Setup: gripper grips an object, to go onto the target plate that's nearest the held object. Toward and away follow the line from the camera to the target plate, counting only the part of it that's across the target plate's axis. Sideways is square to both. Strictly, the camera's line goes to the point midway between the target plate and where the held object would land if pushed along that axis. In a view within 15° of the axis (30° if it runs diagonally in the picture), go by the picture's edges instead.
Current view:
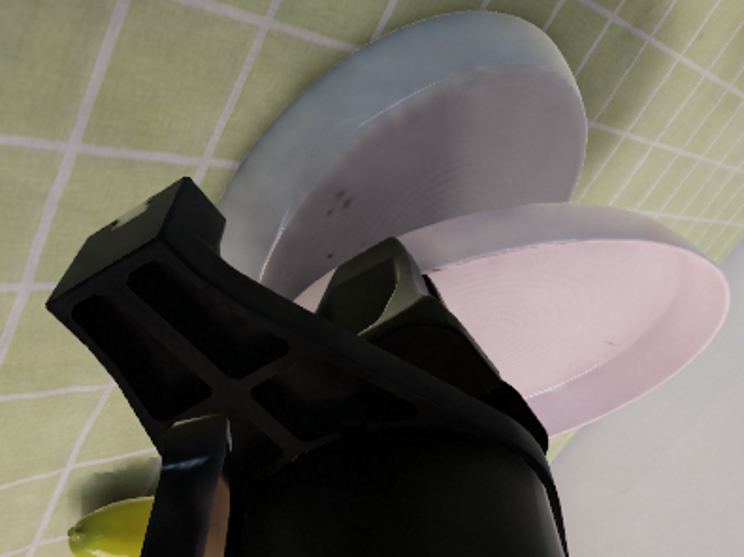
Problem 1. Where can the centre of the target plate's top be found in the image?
(440, 247)
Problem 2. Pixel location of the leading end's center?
(480, 331)
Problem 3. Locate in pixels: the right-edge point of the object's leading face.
(681, 250)
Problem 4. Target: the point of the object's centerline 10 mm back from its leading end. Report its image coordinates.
(486, 354)
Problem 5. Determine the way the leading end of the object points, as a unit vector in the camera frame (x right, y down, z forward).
[-0.24, -0.82, 0.52]
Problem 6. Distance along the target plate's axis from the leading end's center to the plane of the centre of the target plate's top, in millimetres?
36 mm
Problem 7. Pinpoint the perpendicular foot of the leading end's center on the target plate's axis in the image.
(496, 306)
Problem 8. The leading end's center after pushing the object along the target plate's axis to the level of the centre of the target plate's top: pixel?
(425, 272)
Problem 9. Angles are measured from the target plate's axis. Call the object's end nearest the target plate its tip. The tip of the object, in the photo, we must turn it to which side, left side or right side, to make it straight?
left
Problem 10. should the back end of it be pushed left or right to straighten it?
right
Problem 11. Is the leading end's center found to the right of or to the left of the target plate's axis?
left
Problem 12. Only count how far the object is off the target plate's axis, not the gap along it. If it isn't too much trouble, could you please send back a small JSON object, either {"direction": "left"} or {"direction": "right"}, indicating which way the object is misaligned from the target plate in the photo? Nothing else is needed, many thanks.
{"direction": "left"}
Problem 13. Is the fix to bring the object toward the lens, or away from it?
Toward the lens, 7 mm.
